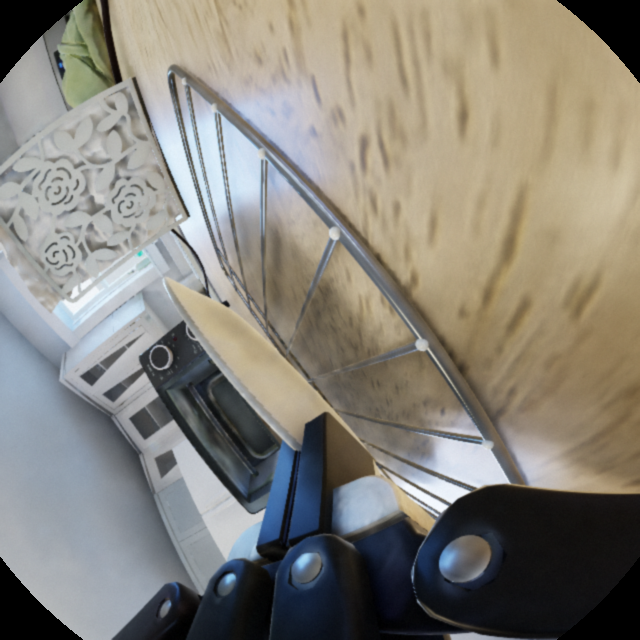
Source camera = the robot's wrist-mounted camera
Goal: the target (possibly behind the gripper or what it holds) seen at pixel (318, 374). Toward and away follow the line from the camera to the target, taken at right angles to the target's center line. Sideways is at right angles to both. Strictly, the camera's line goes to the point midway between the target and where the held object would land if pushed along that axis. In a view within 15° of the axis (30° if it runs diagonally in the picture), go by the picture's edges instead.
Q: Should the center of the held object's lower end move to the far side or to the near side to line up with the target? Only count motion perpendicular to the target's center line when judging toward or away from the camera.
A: near side
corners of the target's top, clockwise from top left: (161, 60), (567, 595), (382, 484), (220, 269)
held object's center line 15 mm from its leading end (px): (277, 404)
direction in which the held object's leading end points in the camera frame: [0.71, -0.64, 0.30]
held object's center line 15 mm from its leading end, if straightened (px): (275, 402)
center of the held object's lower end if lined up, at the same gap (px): (302, 386)
